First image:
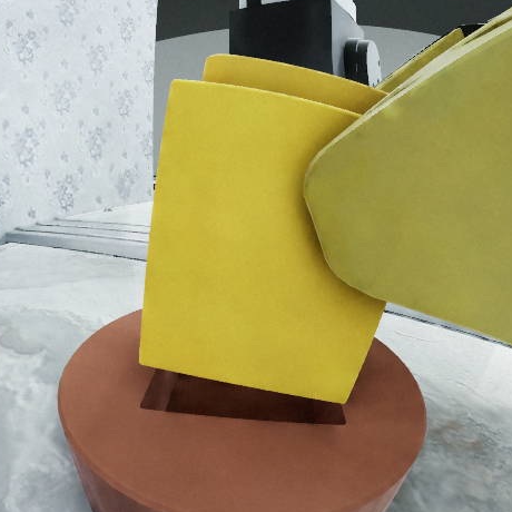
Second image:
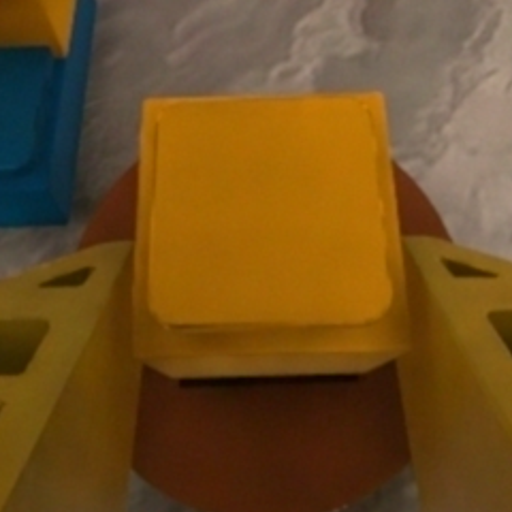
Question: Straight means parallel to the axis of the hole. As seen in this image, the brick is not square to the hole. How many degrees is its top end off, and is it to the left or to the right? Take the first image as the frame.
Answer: 7 degrees, to the right

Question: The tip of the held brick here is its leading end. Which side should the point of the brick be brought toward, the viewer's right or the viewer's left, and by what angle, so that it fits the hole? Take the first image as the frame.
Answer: The viewer's right, 7°
